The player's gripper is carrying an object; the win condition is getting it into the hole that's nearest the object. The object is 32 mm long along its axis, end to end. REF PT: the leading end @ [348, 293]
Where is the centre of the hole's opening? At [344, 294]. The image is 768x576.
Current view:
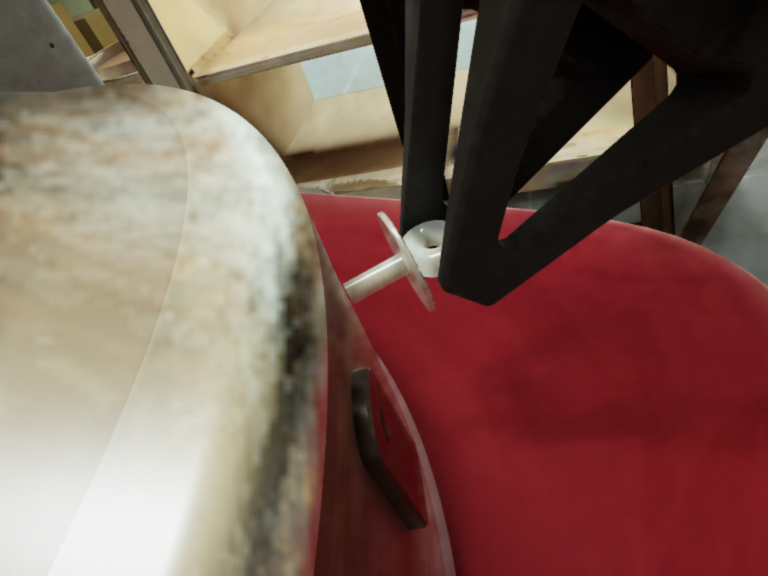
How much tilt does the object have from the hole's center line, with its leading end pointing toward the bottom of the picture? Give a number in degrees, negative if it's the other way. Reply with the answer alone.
4

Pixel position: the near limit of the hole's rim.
[344, 295]

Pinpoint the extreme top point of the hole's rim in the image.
[338, 282]

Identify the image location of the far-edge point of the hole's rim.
[344, 294]

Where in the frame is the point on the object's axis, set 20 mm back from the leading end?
[420, 254]

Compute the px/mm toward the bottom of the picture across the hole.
4.3

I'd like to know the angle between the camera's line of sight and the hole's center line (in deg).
89°

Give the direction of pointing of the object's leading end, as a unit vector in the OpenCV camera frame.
[-0.87, 0.48, -0.02]

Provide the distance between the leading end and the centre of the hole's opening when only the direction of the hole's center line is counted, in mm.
1.0 mm

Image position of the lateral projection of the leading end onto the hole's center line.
[348, 293]

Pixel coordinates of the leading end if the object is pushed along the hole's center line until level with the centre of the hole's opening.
[345, 295]

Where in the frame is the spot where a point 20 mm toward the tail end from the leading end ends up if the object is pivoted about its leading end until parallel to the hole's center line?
[422, 260]
